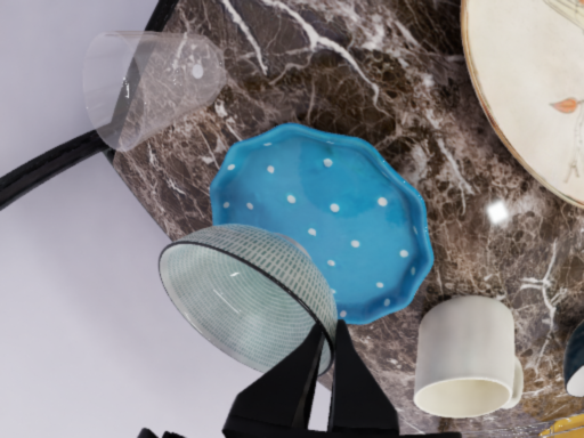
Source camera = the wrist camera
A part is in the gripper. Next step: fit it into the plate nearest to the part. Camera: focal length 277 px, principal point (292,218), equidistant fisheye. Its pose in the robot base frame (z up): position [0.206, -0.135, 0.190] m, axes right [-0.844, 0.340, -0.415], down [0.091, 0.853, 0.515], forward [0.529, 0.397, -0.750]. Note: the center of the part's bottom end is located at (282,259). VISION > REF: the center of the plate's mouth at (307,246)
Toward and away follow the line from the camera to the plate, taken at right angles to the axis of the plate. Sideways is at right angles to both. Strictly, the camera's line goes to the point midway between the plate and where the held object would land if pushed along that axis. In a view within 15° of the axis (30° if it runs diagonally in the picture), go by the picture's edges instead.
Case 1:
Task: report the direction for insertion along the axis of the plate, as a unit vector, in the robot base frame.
[0.00, 0.00, -1.00]
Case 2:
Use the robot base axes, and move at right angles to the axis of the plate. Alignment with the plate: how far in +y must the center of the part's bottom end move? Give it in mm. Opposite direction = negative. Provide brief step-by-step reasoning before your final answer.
Move right ≈ 9.7 mm, along [-0.69, 0.72, 0.00]
Move away from the camera ≈ 16.0 mm, along [0.72, 0.69, 0.00]
y: 9.7 × 0.72 + 16.0 × 0.69 = 18.0 mm
Final answer: 18.0
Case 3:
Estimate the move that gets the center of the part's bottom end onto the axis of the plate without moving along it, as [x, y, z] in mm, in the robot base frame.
[4.9, 18.1, 0.0]
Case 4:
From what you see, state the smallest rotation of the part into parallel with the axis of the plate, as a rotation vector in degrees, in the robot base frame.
[1, 0, 0]
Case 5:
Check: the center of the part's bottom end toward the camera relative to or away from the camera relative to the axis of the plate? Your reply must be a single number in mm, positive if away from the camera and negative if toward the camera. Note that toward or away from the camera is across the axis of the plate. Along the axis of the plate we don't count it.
-16.0
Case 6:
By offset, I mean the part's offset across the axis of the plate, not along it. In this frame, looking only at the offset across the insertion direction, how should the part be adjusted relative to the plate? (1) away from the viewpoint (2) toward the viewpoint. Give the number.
1
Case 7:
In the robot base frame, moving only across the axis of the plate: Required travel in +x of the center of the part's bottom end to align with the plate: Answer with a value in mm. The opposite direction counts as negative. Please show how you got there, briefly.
Move right ≈ 9.7 mm, along [-0.69, 0.72, 0.00]
Move away from the camera ≈ 16.0 mm, along [0.72, 0.69, 0.00]
x: 9.7 × -0.69 + 16.0 × 0.72 = 4.8 mm
Final answer: 4.8
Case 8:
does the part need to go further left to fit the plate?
no
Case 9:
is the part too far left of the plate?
yes
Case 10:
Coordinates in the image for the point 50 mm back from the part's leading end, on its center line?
(243,313)
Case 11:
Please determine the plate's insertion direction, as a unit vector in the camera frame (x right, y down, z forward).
[0.41, -0.51, 0.75]
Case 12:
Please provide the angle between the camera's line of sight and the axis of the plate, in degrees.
44°
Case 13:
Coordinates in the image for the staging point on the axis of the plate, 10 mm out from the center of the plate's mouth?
(302,254)
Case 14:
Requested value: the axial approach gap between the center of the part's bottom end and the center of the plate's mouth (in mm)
40.1 mm
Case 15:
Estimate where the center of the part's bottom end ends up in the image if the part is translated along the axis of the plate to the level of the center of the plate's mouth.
(305,227)
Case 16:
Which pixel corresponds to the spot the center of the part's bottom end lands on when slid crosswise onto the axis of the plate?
(285,279)
